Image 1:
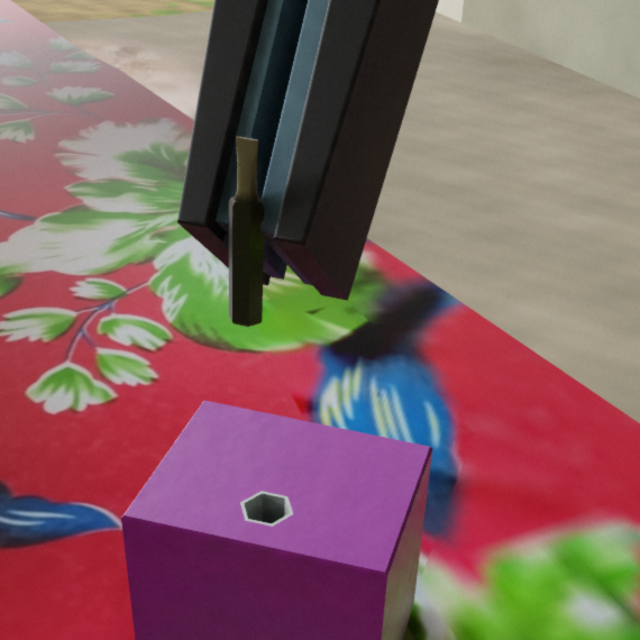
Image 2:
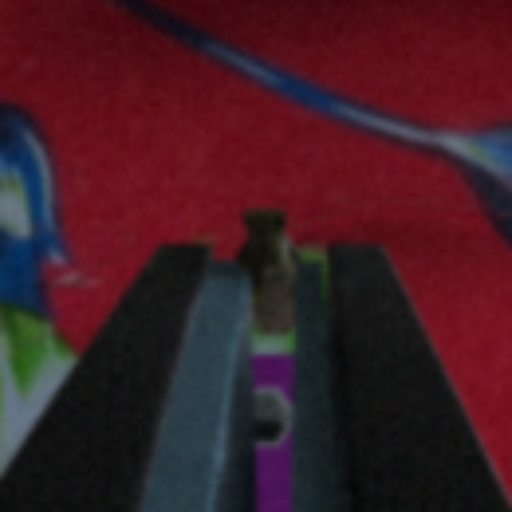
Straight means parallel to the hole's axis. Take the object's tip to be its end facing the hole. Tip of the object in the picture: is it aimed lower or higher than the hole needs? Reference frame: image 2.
higher

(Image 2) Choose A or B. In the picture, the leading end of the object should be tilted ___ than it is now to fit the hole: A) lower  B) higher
A

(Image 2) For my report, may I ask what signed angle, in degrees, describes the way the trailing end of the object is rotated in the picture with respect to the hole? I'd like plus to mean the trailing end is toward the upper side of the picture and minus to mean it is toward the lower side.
-5°

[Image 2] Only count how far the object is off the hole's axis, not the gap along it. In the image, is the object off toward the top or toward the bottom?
Top

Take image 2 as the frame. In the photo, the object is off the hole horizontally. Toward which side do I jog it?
The left side

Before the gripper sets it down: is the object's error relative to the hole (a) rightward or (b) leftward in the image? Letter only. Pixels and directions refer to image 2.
a
